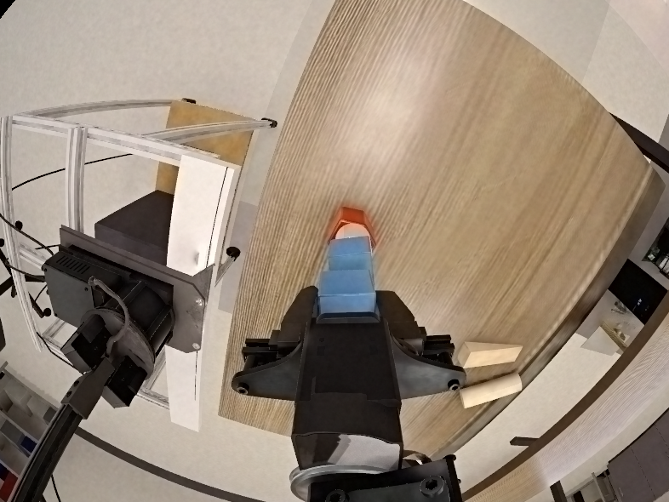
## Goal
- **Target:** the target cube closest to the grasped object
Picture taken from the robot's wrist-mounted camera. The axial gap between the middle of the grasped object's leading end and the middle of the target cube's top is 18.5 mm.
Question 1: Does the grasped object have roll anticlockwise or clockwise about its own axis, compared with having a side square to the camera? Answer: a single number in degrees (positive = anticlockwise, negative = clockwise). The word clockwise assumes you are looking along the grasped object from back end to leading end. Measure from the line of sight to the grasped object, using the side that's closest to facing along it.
-2.5

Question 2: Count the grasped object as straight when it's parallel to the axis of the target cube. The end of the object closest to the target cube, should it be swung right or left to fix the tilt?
It should be swung right.

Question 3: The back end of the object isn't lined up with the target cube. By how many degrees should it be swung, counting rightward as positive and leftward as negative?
-3.2°

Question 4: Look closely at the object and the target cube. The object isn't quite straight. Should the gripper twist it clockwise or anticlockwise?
anticlockwise

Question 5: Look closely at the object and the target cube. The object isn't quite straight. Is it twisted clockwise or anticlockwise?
clockwise

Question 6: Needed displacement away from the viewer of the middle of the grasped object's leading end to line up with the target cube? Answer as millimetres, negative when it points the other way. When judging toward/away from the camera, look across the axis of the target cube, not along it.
-2.0

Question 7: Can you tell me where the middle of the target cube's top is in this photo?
(351, 274)

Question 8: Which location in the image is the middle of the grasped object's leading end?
(345, 291)

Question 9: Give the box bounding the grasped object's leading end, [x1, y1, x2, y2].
[319, 268, 370, 313]

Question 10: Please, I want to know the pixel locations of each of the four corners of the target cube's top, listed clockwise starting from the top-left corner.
(326, 256), (371, 251), (375, 291), (333, 295)

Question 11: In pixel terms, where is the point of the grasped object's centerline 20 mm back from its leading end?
(347, 309)

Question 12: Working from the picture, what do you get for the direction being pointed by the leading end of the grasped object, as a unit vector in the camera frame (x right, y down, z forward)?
[-0.05, -0.48, 0.87]

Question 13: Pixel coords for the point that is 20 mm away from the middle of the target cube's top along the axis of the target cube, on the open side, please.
(351, 290)

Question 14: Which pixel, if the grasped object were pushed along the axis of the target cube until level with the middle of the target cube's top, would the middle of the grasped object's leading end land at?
(346, 277)

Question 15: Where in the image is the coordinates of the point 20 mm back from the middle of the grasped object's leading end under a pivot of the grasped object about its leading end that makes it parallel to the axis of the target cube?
(345, 310)
